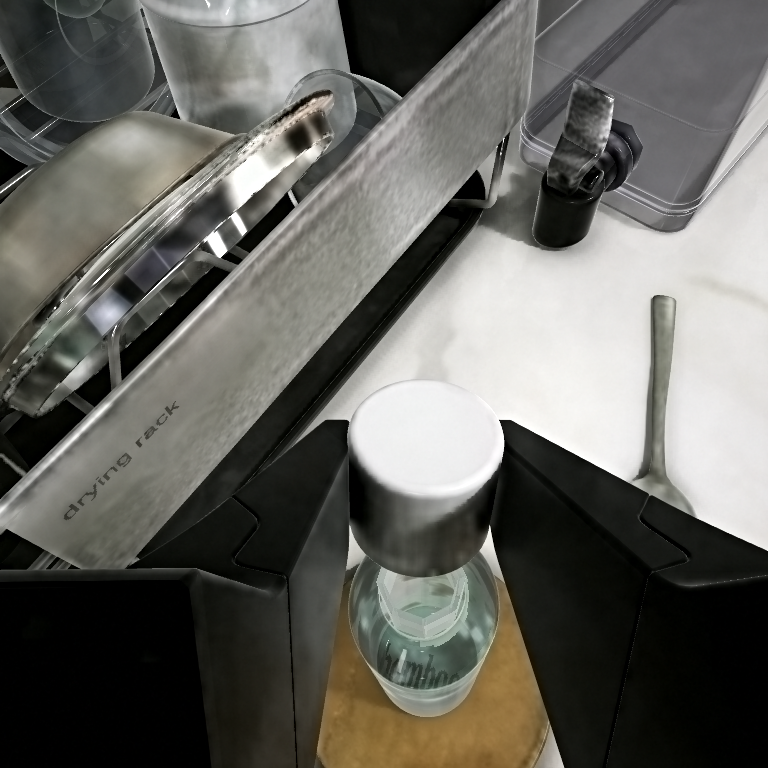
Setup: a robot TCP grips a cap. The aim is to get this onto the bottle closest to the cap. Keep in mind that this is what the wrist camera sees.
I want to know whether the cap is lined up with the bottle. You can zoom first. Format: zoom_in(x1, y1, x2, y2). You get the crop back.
zoom_in(270, 380, 580, 690)
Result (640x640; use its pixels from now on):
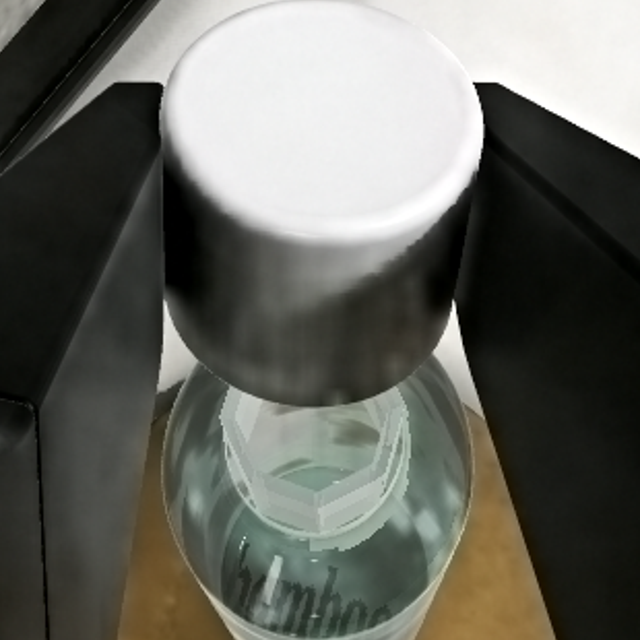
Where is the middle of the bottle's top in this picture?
(312, 410)
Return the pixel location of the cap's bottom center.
(307, 279)
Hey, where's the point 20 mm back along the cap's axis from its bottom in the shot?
(321, 113)
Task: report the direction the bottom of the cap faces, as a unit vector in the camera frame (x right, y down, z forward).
[-0.01, 0.72, 0.70]
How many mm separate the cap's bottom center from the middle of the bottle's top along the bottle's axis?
Hard to tell from nearly end-on: about 27 to 42 mm. A side view would settle it.
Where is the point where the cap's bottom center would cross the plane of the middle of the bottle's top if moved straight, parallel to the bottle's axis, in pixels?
(313, 372)
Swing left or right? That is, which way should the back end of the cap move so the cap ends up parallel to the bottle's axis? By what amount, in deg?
left, 4°
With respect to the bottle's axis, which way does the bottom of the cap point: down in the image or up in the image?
down
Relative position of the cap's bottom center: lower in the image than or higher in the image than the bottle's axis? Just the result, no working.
higher
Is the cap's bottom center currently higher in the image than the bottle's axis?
yes
